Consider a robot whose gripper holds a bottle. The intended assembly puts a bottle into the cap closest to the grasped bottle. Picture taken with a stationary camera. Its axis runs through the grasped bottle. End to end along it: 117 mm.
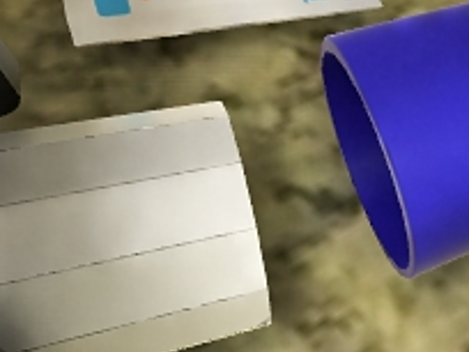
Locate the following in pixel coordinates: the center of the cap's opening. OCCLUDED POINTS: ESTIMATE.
(364,162)
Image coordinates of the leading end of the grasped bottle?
(245,214)
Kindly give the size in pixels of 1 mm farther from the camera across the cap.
1.1
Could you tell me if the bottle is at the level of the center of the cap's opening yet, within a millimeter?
No
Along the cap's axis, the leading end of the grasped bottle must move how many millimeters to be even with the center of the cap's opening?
18 mm
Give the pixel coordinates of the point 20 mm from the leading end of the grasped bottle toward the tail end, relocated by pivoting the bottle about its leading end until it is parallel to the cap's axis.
(87,268)
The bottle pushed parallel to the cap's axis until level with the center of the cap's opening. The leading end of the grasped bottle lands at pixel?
(365,173)
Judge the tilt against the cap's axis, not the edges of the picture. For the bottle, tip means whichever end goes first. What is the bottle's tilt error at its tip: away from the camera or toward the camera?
The tip is off by 3° away from the camera.
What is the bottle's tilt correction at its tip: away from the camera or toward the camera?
The tip needs 3° toward the camera.
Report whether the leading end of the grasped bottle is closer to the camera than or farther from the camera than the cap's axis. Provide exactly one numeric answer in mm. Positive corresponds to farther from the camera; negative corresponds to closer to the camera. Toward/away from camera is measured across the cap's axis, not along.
3
